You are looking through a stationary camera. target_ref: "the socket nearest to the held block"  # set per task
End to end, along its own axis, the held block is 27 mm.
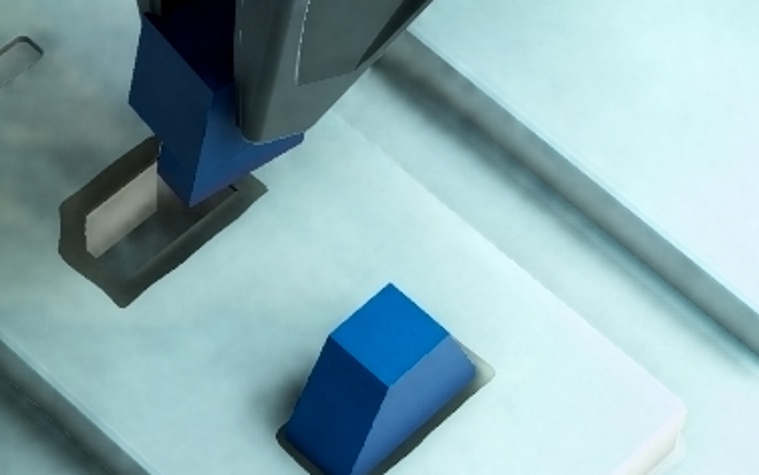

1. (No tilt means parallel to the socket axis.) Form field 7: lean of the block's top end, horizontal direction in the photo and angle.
Right, 6°
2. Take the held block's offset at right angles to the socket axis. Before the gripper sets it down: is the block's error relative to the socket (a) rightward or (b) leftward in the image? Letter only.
a
